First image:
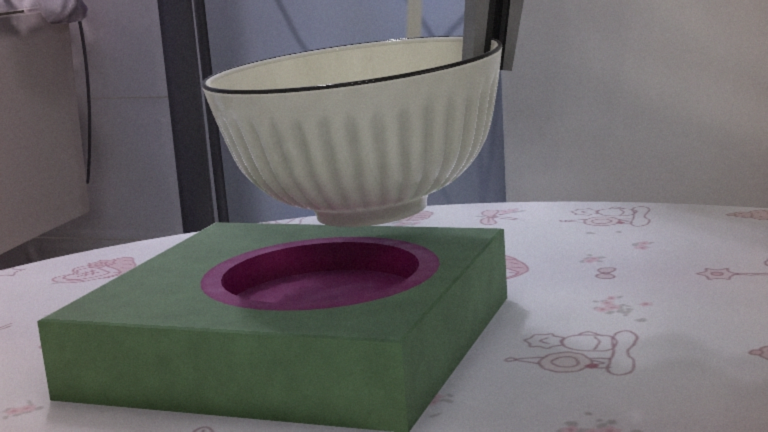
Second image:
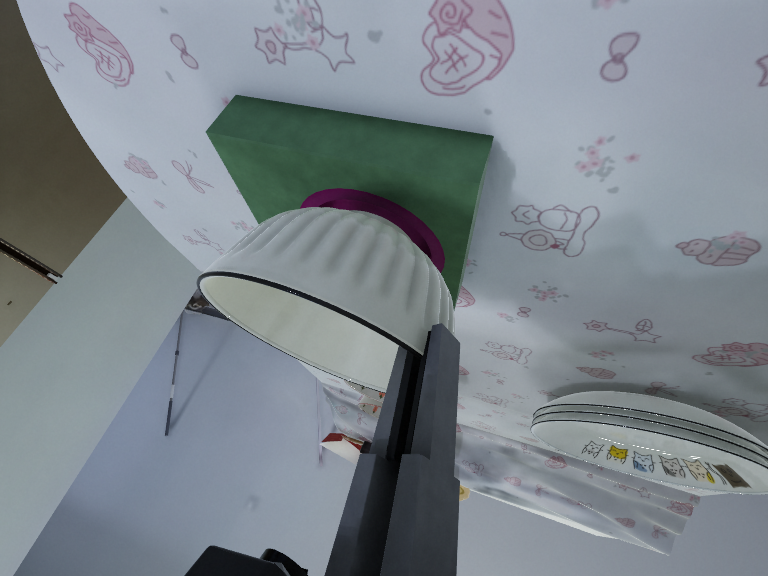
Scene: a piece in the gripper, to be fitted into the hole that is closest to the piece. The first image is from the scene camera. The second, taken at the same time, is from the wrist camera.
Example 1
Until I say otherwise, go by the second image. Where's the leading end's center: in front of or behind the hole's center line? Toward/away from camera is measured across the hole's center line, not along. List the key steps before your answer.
The second image: leading end at (374, 240), hole at (370, 245)
The first image: leading end at (371, 210), hole at (320, 269)
Let g be the gap along the axis, d the offset away from the second image's camera, and s the offset to the right in the second image
s ≈ 1.0 mm
In the second image it looks -3.0 mm out along the axis: 0.85 g + 0.52 d = -3.0
In the first image it looks 22.5 mm out along the axis: 0.96 g - 0.21 d - 0.2 s = 22.5
Solving: g = 16.5 mm, d = -32.7 mm
So: in front
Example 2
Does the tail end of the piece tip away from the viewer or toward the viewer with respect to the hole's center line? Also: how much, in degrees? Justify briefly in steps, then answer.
Leading end at (374, 240)
50 mm back along its center line: (334, 324)
If it were straight, that would be at (337, 324)
The difference has a component of 1.5 px away from the viewer
At about 0.68 px/mm, that's 1.5 / 0.68 = 2.2 mm
Its tail end leans asin(2.2 / 50) = 3° that way, so its leading end points toward the viewer
So: 3° away
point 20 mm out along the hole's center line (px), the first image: (315, 221)
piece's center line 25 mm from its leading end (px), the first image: (363, 151)
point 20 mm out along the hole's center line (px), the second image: (358, 271)
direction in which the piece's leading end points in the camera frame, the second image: [0.36, -0.84, 0.40]
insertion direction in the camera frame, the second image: [0.33, -0.84, 0.44]
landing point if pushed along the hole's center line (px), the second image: (384, 216)
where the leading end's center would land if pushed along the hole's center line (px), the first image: (374, 248)
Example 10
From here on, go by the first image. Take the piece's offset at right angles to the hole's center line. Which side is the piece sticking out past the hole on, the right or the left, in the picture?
right
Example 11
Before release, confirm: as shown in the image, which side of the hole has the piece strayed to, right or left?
Right
